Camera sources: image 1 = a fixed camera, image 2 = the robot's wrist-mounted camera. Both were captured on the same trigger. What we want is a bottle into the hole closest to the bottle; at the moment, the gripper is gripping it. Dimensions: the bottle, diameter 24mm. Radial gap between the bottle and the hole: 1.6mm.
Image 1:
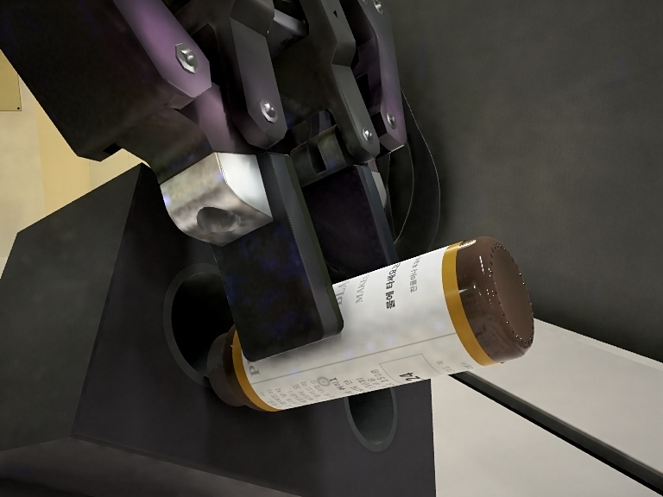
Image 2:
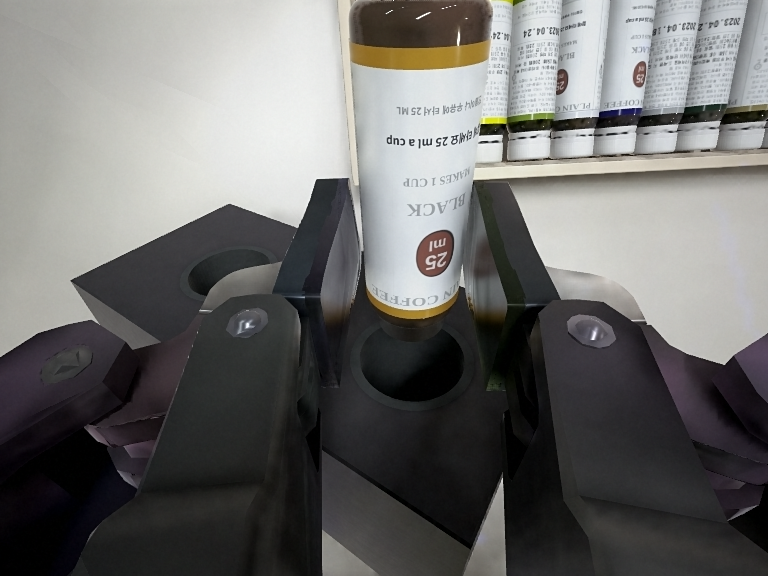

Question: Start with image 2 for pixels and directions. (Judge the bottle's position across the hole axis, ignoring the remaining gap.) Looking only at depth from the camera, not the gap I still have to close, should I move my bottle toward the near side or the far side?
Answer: Toward the near side.
